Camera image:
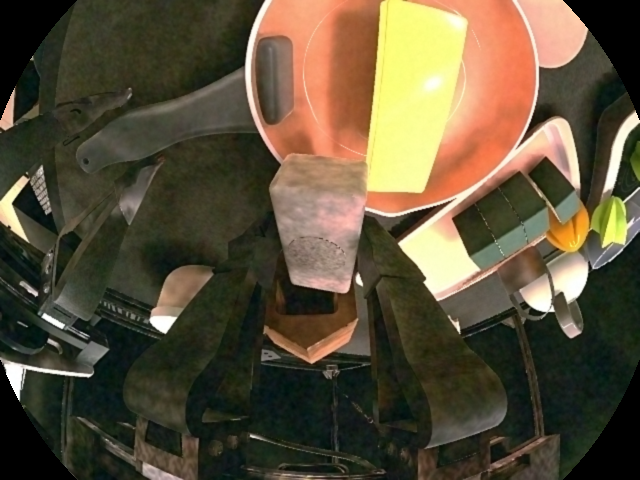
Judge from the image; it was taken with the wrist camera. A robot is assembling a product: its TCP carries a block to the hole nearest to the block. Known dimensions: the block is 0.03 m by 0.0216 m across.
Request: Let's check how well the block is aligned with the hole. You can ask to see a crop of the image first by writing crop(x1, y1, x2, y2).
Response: crop(200, 110, 440, 350)
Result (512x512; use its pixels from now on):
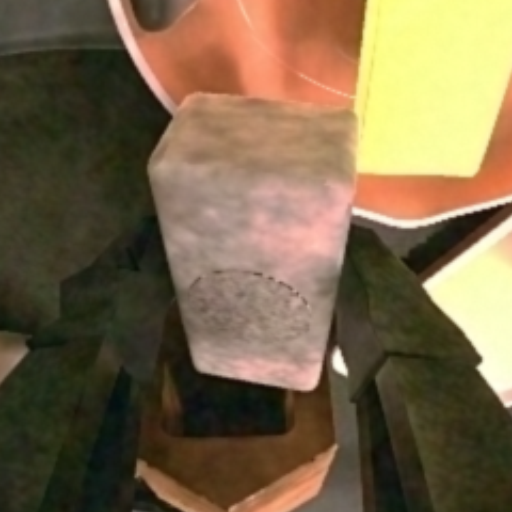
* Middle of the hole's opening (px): (227,392)
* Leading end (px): (261,347)
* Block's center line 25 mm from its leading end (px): (261,287)
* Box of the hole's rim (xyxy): [160, 349, 296, 437]
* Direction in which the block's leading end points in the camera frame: [0.01, 0.61, 0.79]
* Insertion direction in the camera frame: [0.01, 0.62, 0.79]
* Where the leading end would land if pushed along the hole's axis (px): (261,349)

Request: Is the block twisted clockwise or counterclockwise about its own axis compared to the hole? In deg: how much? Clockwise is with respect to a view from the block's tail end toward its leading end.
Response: 13 degrees clockwise

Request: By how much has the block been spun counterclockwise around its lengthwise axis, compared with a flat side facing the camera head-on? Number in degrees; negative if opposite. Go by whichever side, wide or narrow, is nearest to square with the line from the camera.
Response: -12

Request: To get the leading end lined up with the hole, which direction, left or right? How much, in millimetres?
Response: 9 mm left

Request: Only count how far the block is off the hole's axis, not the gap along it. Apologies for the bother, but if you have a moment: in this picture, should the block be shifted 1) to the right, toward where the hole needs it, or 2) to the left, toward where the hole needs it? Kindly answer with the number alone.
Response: 2

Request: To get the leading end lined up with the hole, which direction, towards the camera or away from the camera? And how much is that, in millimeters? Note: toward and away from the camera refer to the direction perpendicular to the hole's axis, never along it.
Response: 11 mm towards
